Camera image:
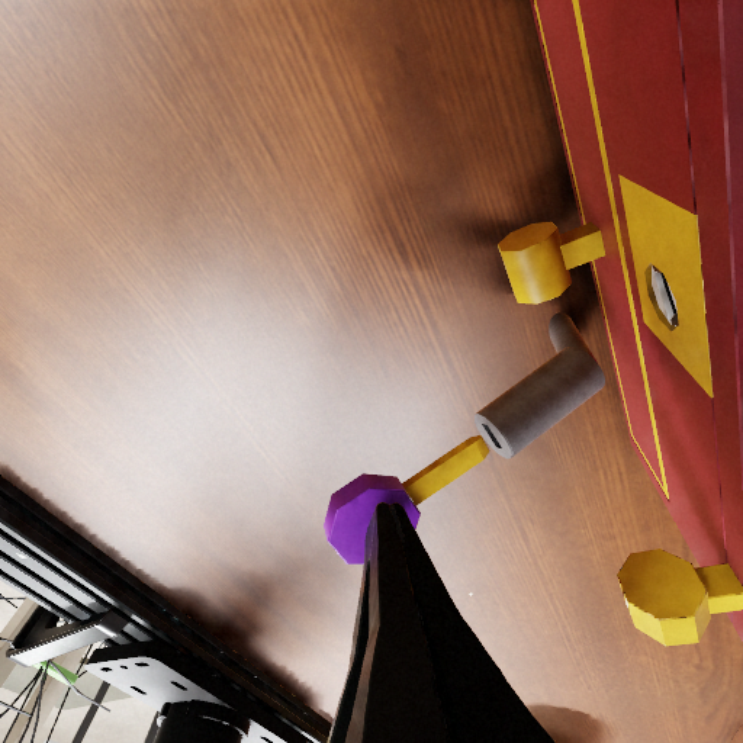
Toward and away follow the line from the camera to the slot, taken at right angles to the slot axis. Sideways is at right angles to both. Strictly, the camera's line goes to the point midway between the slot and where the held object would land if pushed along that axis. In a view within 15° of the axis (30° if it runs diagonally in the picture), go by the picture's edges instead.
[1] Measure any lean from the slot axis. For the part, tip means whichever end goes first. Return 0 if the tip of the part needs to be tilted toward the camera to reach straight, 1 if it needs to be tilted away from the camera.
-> 1

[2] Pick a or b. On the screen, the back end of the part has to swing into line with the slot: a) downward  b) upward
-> a

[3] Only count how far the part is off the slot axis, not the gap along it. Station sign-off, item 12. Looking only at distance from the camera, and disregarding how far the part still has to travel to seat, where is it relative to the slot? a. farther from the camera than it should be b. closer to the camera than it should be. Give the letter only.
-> b

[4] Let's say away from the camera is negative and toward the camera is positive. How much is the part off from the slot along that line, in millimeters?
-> +5.9 mm

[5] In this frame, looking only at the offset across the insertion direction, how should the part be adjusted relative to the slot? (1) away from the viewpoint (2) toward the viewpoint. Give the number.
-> 1
